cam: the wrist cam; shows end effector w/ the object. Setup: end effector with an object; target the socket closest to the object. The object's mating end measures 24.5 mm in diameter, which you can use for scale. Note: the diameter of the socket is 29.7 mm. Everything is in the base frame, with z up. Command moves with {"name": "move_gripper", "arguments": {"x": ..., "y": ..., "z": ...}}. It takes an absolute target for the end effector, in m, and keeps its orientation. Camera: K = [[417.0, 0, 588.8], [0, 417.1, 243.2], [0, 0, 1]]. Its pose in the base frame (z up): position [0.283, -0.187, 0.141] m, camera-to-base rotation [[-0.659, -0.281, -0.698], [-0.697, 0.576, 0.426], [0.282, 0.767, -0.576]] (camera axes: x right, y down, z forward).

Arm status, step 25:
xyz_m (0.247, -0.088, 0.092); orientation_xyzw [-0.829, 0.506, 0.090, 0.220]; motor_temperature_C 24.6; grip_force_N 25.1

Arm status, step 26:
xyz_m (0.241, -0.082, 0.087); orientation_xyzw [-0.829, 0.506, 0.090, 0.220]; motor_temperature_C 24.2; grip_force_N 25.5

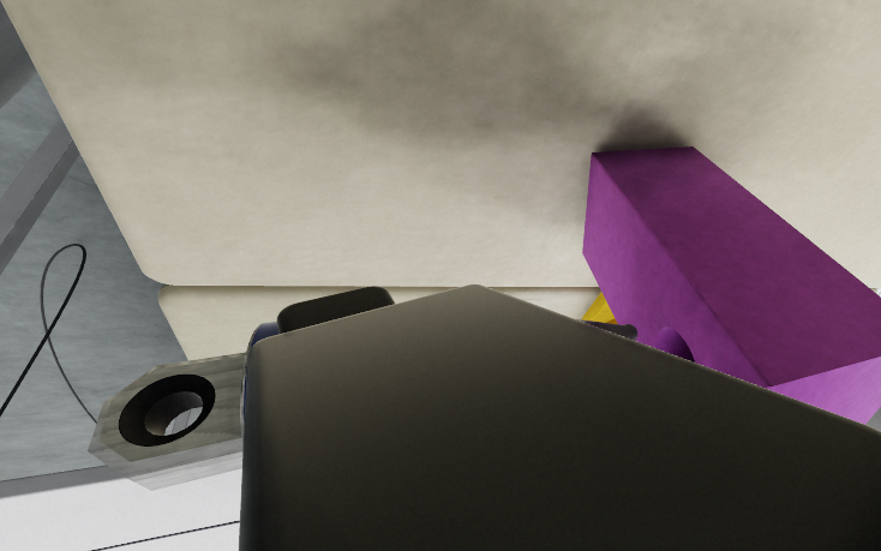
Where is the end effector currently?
(0.241, -0.082, 0.087)
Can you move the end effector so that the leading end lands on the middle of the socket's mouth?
{"name": "move_gripper", "arguments": {"x": 0.227, "y": -0.082, "z": 0.100}}
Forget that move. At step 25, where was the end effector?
(0.247, -0.088, 0.092)
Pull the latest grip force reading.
25.5 N
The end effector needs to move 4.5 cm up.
{"name": "move_gripper", "arguments": {"x": 0.241, "y": -0.082, "z": 0.132}}
